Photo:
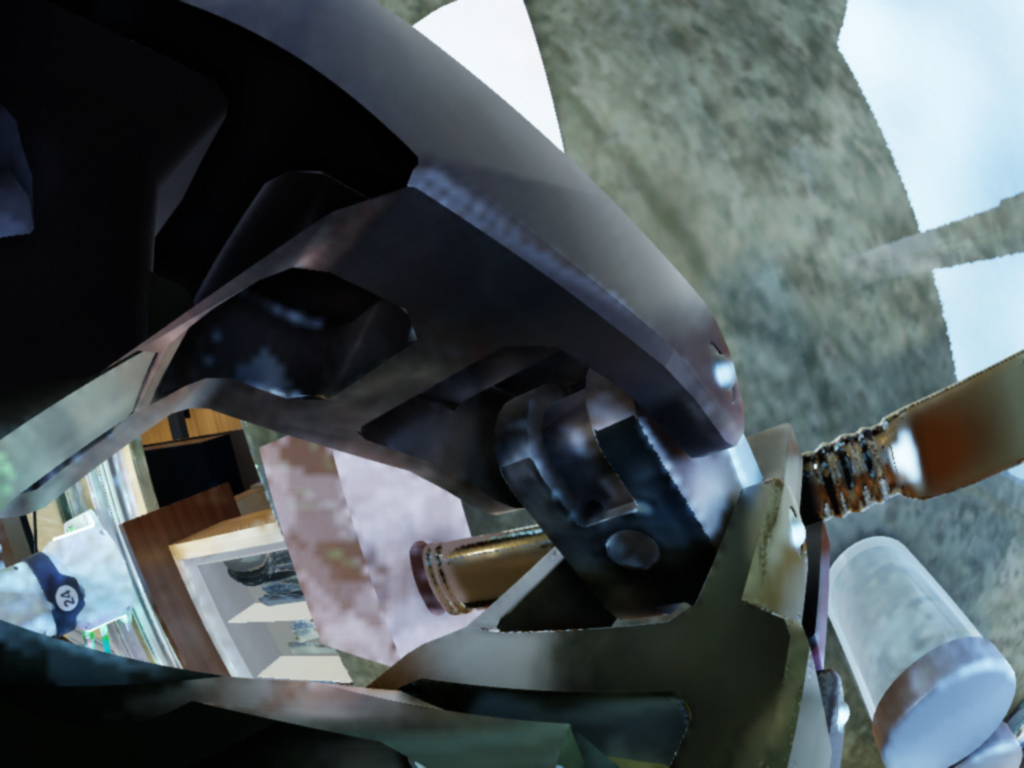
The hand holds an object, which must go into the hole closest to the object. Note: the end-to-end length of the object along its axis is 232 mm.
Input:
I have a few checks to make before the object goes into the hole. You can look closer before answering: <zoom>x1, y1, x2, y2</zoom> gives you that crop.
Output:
<zoom>370, 500, 570, 700</zoom>
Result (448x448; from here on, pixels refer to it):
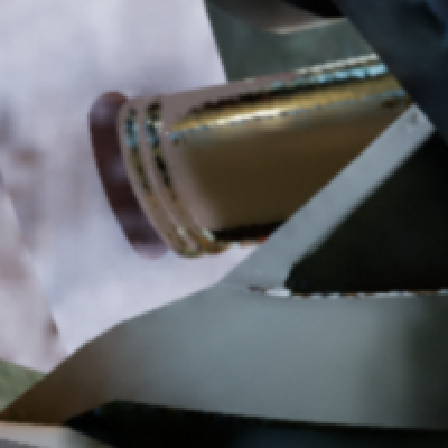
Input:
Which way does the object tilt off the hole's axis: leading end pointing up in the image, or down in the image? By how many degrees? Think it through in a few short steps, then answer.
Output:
Leading end at (149, 180)
20 mm back along its center line: (274, 159)
If it were straight, that would be at (269, 185)
The difference has a component of 25.6 px up in the image
At about 8.94 px/mm, that's 25.6 / 8.94 = 2.9 mm
Its tail end leans asin(2.9 / 20) = 8° that way, so its leading end points down in the image
=> 8° down
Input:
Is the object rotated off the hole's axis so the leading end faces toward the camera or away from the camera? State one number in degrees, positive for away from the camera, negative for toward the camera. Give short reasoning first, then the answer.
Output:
Leading end at (149, 180)
20 mm back along its center line: (274, 159)
If it were straight, that would be at (269, 185)
The difference has a component of 6.5 px away from the camera
At about 6.34 px/mm, that's 6.5 / 6.34 = 1.0 mm
Its tail end leans asin(1.0 / 20) = 3° that way, so its leading end points toward the camera
=> -3
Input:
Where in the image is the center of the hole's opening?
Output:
(133, 176)
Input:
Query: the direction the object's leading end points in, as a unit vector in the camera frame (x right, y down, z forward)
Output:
[-0.78, 0.36, 0.52]
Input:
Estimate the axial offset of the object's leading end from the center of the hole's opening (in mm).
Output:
3.4
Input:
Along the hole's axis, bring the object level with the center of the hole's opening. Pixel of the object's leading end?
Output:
(131, 179)
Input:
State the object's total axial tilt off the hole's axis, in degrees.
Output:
9
